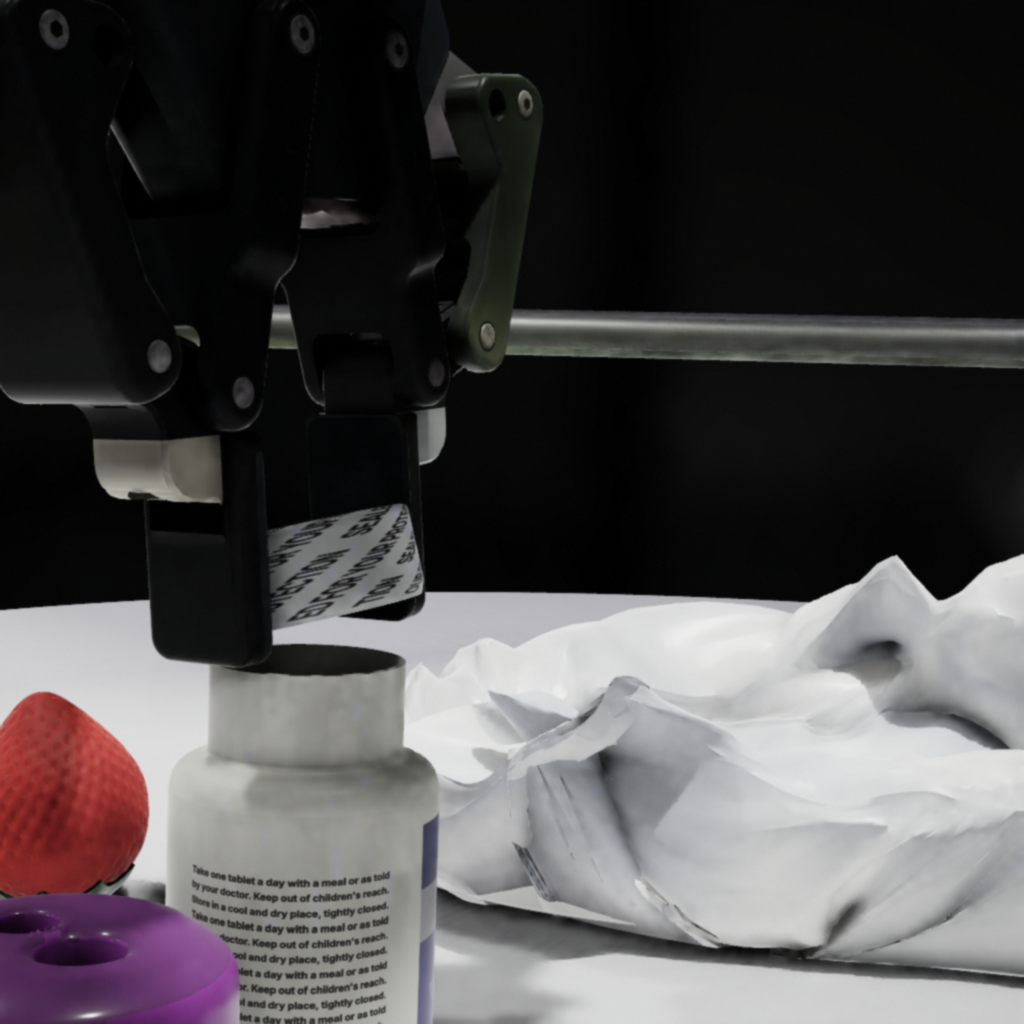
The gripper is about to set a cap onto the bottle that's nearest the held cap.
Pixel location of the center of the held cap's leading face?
(315, 617)

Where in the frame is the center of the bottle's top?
(308, 659)

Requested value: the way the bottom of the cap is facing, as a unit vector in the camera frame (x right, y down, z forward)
[0.21, 0.98, 0.00]

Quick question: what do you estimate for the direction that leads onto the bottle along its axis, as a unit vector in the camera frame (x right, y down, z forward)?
[-0.03, 1.00, 0.07]

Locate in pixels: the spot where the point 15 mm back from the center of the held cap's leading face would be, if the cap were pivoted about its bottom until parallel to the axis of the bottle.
(317, 531)

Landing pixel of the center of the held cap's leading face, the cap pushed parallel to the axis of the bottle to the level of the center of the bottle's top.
(314, 654)

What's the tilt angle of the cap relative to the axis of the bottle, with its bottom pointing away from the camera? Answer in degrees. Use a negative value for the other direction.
-6

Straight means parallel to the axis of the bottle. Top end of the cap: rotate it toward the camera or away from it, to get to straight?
Toward

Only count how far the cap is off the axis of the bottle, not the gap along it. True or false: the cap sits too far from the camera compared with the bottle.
True

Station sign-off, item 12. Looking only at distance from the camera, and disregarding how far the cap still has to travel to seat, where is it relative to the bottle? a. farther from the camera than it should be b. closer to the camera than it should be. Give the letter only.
a

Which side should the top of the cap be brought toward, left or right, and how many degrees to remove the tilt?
Right, 14°

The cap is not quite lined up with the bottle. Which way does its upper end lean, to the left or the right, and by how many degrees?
To the left, 14°

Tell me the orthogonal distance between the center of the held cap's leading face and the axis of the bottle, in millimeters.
5.3 mm
